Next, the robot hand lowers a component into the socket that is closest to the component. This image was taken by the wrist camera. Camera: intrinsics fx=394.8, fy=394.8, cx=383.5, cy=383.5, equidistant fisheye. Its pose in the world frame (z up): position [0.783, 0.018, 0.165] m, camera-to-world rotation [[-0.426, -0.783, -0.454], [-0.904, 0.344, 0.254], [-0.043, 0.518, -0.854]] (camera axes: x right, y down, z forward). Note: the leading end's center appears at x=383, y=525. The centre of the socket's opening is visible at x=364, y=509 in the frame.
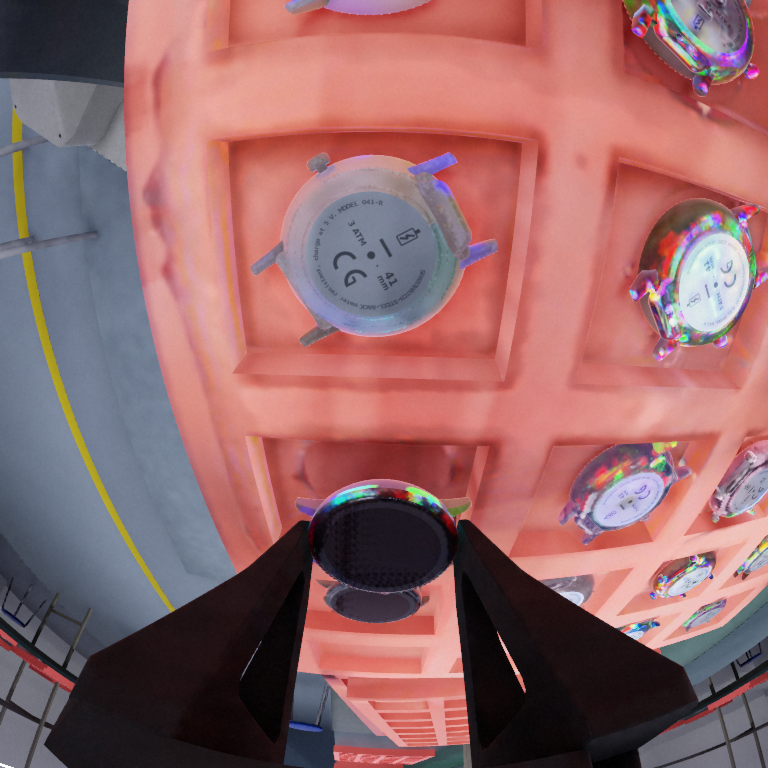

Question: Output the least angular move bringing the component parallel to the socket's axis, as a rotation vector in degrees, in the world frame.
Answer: [-4, -8, 0]
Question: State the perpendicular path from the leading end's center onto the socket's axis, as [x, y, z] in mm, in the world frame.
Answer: [2.7, 5.5, 0.0]
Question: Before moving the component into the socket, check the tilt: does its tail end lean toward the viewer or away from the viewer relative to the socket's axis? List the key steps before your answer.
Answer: Leading end at x=383, y=525
10 mm back along its center line: x=382, y=549
If it were straight, that would be at x=382, y=552
The difference has a component of 3.2 px toward the viewer
At about 1.95 px/mm, that's 3.2 / 1.95 = 1.6 mm
Its tail end leans asin(1.6 / 10) = 9° that way, so its leading end points away from the viewer
Final answer: Toward
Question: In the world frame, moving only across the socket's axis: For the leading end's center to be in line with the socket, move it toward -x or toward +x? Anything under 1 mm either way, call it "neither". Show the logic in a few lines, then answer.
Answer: Move to the right ≈ -6.1 mm, along [-0.49, -0.87, 0.00]
Move away from the viewer ≈ 0.3 mm, along [-0.87, 0.49, 0.00]
x: -6.1 × -0.49 + 0.3 × -0.87 = 2.7 mm
Final answer: +x
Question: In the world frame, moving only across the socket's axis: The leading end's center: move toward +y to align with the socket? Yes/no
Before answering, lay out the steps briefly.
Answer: Move to the right ≈ -6.1 mm, along [-0.49, -0.87, 0.00]
Move away from the viewer ≈ 0.3 mm, along [-0.87, 0.49, 0.00]
y: -6.1 × -0.87 + 0.3 × 0.49 = 5.5 mm
Final answer: Yes
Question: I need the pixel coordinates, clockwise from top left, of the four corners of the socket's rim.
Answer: x=242, y=433, x=489, y=445, x=459, y=560, x=275, y=550
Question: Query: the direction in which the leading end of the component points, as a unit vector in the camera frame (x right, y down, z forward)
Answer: [0.03, -0.37, 0.93]
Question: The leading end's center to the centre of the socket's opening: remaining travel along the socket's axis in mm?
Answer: 6.1 mm
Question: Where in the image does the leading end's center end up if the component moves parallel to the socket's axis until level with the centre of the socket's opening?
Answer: x=384, y=510
